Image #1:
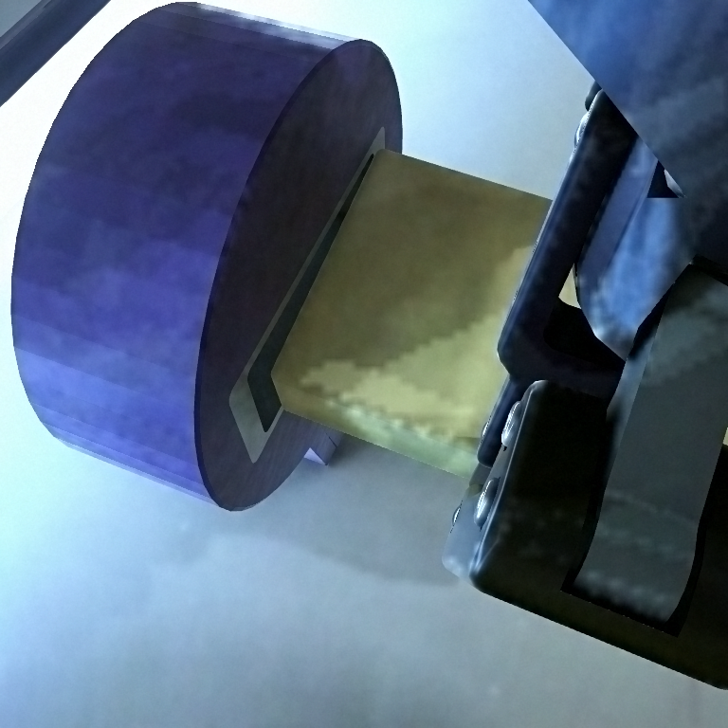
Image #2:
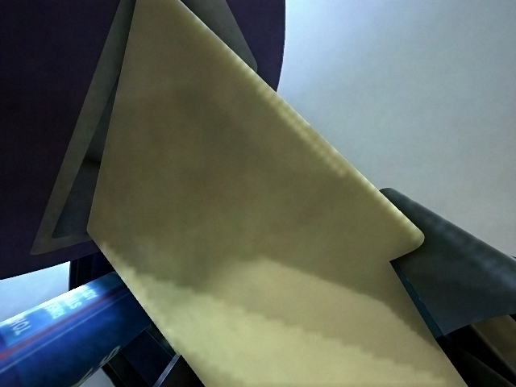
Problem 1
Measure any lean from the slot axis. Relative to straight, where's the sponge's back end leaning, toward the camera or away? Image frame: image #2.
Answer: It's leaning away from the camera.
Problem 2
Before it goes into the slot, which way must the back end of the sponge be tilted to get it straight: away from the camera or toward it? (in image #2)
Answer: The back end must be tilted 2° toward the camera.
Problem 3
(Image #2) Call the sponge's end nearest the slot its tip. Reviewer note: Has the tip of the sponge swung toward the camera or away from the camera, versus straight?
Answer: The tip has swung 2° toward the camera.
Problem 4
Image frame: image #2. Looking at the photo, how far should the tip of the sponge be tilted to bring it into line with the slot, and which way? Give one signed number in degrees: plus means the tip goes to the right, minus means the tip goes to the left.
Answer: 3°
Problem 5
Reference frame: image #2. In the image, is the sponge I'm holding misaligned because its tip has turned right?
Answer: No
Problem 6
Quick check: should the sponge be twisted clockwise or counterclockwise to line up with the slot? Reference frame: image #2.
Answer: clockwise
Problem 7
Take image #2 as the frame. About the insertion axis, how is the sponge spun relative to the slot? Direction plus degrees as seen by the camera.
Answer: CCW 8°
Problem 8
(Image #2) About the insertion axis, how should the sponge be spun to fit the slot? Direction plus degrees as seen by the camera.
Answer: CW 8°
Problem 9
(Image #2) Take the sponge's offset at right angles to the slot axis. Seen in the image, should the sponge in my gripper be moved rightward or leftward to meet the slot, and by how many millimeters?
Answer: Leftward, 1.5 mm
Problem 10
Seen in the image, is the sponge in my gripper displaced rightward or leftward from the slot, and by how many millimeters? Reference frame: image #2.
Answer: Rightward, 1.5 mm
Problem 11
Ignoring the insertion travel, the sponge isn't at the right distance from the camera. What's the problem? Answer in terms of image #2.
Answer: It's too close to the camera.
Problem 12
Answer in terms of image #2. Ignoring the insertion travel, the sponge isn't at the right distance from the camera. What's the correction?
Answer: Move it farther from the camera.
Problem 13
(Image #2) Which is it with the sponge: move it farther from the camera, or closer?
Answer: Move it farther from the camera, 3.4 mm.
